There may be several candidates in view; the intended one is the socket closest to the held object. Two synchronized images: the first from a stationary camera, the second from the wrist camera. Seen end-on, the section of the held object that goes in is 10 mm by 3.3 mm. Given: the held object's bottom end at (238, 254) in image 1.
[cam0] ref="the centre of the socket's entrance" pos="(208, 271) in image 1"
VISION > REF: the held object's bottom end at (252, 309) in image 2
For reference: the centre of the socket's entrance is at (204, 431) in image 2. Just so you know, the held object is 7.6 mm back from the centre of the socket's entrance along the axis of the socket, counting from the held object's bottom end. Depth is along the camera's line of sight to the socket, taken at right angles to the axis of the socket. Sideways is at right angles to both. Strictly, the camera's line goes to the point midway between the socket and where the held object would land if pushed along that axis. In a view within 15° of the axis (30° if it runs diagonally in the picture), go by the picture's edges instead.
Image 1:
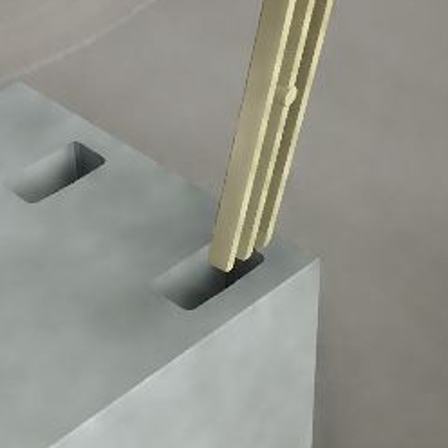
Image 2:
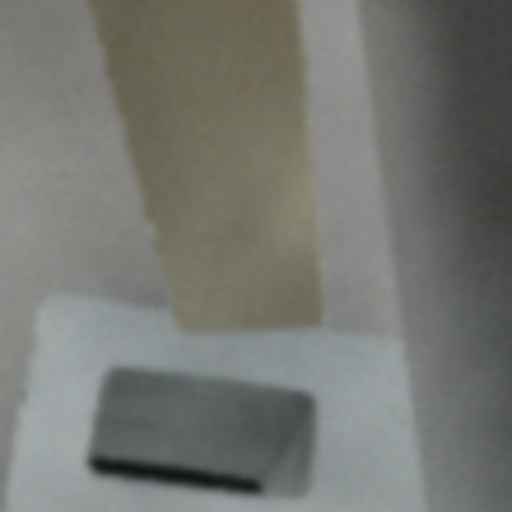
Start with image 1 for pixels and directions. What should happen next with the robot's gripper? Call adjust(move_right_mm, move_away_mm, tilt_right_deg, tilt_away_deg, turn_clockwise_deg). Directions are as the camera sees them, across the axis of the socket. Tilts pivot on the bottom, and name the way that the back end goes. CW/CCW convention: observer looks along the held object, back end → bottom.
adjust(-3.7, 5.7, -12, -5, 8)
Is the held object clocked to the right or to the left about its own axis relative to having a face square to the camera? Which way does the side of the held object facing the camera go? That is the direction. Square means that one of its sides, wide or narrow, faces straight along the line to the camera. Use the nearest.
Left
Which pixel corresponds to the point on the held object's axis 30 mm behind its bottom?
(294, 28)
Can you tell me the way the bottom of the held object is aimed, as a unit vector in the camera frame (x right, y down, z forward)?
[-0.14, 0.81, 0.57]
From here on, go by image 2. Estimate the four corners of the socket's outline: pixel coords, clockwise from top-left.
(102, 361), (321, 391), (308, 501), (85, 471)
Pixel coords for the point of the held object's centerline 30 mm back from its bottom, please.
(213, 92)
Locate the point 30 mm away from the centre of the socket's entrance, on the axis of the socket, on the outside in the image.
(266, 300)
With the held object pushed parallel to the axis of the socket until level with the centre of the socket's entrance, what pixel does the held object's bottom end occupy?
(237, 341)
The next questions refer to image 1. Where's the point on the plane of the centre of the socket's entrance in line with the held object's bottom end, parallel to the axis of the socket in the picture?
(238, 301)
